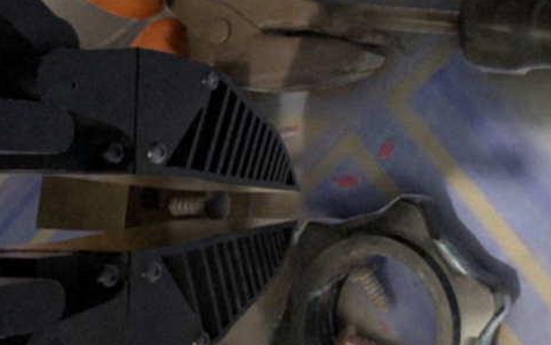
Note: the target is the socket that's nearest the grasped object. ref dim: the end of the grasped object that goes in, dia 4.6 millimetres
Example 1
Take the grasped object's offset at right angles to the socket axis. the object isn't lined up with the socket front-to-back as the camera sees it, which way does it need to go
forward, toward the camera
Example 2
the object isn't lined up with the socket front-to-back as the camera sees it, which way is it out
back, away from the camera
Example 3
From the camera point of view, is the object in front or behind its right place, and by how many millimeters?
Behind, 4.9 mm
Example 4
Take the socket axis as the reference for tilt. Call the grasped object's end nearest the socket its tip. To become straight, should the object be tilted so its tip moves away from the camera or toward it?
It should be tilted so its tip moves away from the camera.
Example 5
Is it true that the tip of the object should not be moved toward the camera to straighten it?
Yes
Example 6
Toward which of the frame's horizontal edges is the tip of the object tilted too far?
Toward the bottom edge
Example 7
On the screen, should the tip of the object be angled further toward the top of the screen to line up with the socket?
Yes
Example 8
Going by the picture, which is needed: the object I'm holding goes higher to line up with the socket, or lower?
higher
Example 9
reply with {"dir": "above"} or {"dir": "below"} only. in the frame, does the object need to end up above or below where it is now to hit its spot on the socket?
{"dir": "above"}
